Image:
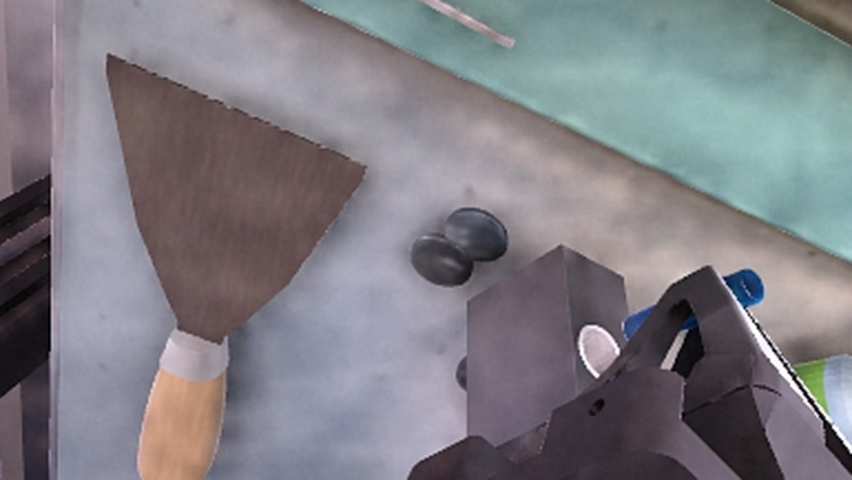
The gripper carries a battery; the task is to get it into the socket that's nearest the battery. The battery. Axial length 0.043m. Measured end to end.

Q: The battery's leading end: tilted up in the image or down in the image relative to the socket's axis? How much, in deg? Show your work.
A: Leading end at x=633, y=331
30 mm back along its center line: x=715, y=299
If it were straight, that would be at x=717, y=287
The difference has a component of 10.0 px down in the image
At about 3.64 px/mm, that's 10.0 / 3.64 = 2.7 mm
Its tail end leans asin(2.7 / 30) = 5° that way, so its leading end points up in the image
So: up, 5°

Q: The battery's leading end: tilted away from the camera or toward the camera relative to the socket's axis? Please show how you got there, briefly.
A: If it were straight, the battery would be seen about 60° from end-on
It's seen about 52° from end-on
Its tail end leans 60 - 52 = 8° toward the camera, so its leading end points away from the camera
So: away
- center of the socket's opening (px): x=601, y=353
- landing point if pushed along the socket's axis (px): x=597, y=350
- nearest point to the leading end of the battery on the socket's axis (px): x=637, y=333
